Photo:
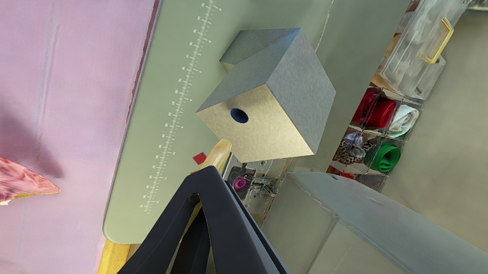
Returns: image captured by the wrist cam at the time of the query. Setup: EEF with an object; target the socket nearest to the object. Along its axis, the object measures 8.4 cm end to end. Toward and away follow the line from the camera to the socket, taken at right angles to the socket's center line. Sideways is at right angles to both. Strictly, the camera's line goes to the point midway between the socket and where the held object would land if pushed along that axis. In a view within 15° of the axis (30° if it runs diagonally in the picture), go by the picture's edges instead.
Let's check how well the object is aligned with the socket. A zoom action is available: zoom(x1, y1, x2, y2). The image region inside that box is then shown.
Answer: zoom(190, 90, 290, 190)
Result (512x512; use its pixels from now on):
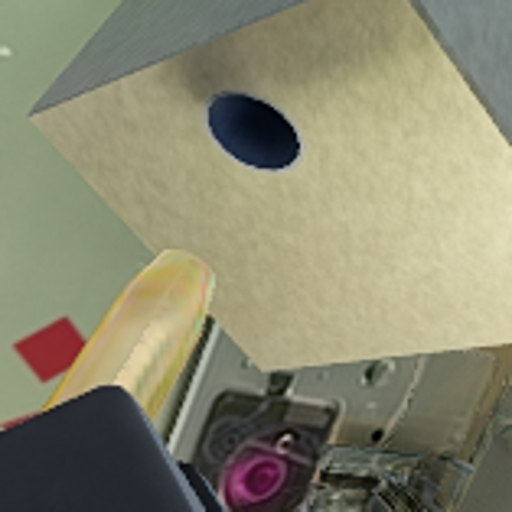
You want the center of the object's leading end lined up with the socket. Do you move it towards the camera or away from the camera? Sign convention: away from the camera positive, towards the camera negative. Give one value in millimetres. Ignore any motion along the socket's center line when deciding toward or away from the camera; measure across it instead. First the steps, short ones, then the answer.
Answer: Leading end at (191,262), socket at (253,133)
Gap along the axis ≈ 14.6 mm
Pushed straight in, it lands at (255,165)
Its miss has a component of 25.4 px away from the camera
Scale that way ≈ 5.85 px/mm
Offset = 25.4 / 5.85 = 4.3 mm
Final answer: -4.3
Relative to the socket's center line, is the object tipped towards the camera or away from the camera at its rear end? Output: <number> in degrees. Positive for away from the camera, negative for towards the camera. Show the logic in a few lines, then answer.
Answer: Leading end at (191,262)
10 mm back along its center line: (143,341)
If it were straight, that would be at (142,338)
The difference has a component of 2.2 px away from the camera
At about 4.87 px/mm, that's 2.2 / 4.87 = 0.5 mm
Its rear end leans asin(0.5 / 10) = 3° that way, so its leading end points towards the camera
Final answer: 3
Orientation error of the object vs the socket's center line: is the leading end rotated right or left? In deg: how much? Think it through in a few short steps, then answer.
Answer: Leading end at (191,262)
10 mm back along its center line: (143,341)
If it were straight, that would be at (142,338)
The difference has a component of 2.6 px right
At about 10.56 px/mm, that's 2.6 / 10.56 = 0.2 mm
Its rear end leans asin(0.2 / 10) = 1° that way, so its leading end points left
Final answer: Left, 1 degree
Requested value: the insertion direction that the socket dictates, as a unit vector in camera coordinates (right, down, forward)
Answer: [0.42, -0.70, 0.57]
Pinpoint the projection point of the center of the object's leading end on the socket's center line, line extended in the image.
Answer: (187,231)
